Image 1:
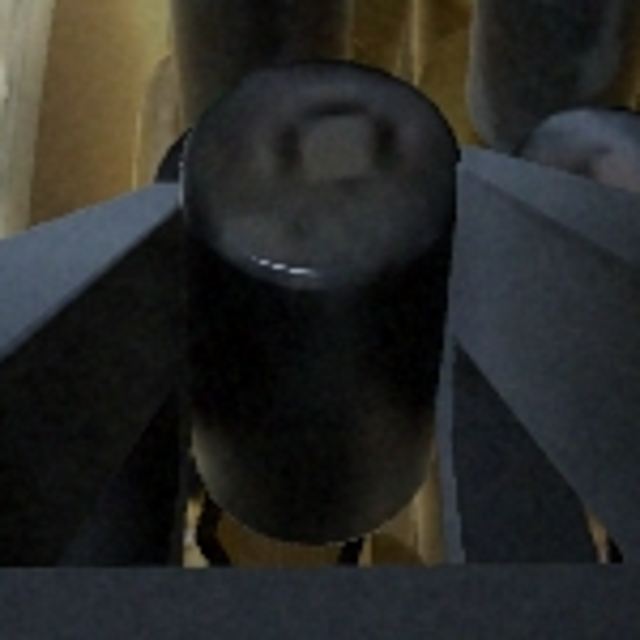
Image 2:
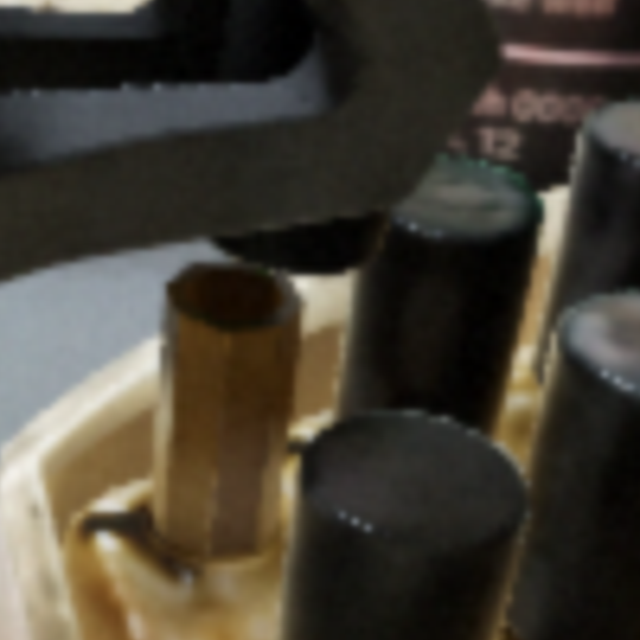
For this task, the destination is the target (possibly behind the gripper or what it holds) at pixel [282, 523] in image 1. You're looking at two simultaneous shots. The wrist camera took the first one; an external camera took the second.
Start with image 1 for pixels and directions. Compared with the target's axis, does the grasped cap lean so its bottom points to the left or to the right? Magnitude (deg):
2° left

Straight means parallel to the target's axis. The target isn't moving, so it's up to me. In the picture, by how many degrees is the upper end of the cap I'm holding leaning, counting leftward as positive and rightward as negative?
-2°
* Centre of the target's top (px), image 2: [233, 293]
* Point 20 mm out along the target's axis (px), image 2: [253, 85]
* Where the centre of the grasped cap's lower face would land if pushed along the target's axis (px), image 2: [276, 299]
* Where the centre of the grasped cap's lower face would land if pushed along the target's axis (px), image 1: [316, 481]

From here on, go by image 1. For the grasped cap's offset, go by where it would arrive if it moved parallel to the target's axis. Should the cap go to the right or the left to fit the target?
It should go to the left.

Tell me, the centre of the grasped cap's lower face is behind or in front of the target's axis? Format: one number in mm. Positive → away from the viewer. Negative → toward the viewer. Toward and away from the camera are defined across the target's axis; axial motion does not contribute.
2.8

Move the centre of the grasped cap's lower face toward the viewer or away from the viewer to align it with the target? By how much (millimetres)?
2.8 mm toward
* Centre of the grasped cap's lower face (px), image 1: [315, 439]
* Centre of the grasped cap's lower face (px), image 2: [284, 232]
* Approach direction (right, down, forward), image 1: [-0.04, 0.65, 0.76]
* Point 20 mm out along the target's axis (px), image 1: [274, 389]

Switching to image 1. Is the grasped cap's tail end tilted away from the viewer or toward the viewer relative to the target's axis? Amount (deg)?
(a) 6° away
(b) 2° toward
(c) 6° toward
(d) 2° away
a

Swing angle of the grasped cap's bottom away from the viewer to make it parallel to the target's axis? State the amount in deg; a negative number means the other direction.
6
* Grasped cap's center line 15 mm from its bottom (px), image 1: [318, 309]

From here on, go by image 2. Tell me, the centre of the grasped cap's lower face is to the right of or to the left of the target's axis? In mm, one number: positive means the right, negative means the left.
3.7

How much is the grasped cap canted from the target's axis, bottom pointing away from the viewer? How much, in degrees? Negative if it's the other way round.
-2

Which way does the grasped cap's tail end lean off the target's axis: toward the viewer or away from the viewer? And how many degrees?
2° away
